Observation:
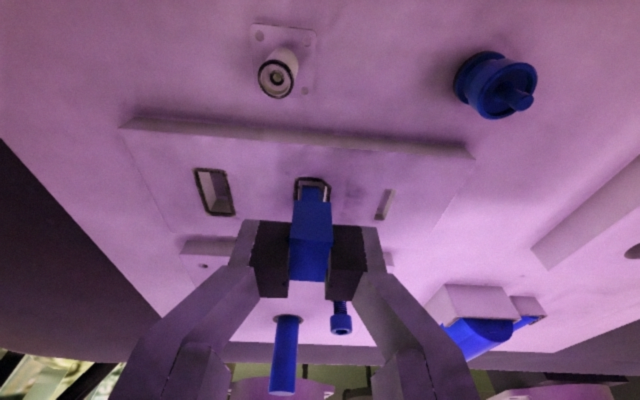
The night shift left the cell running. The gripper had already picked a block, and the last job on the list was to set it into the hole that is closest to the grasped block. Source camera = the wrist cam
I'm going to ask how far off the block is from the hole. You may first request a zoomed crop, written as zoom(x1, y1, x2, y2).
zoom(260, 160, 390, 290)
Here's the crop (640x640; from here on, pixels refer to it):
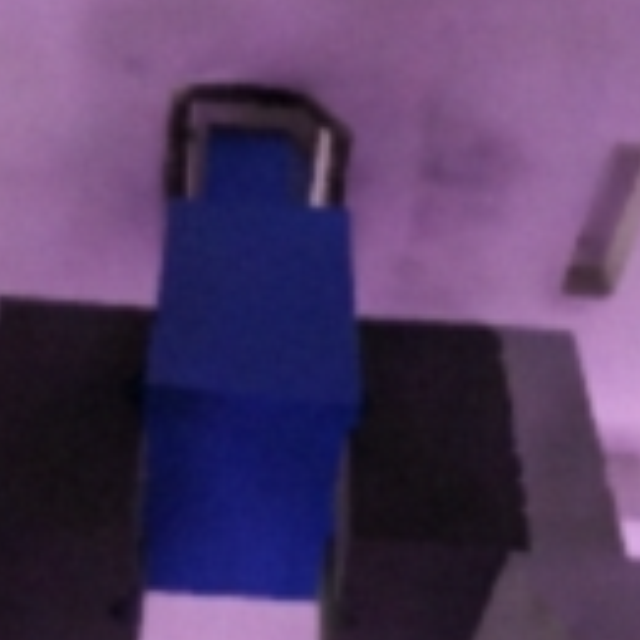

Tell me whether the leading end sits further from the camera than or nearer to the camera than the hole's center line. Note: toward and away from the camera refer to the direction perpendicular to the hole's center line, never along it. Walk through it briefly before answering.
Leading end at (252, 209), hole at (253, 205)
Gap along the axis ≈ 2.4 mm
Pushed straight in, it lands at (253, 188)
Its miss has a component of 16.7 px nearer to the camera
Scale that way ≈ 9.41 px/mm
Offset = 16.7 / 9.41 = 1.8 mm
Final answer: Nearer

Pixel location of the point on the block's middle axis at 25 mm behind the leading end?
(238, 489)

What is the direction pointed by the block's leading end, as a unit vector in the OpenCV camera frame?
[0.00, -0.67, 0.74]

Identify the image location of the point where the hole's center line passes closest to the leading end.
(252, 226)
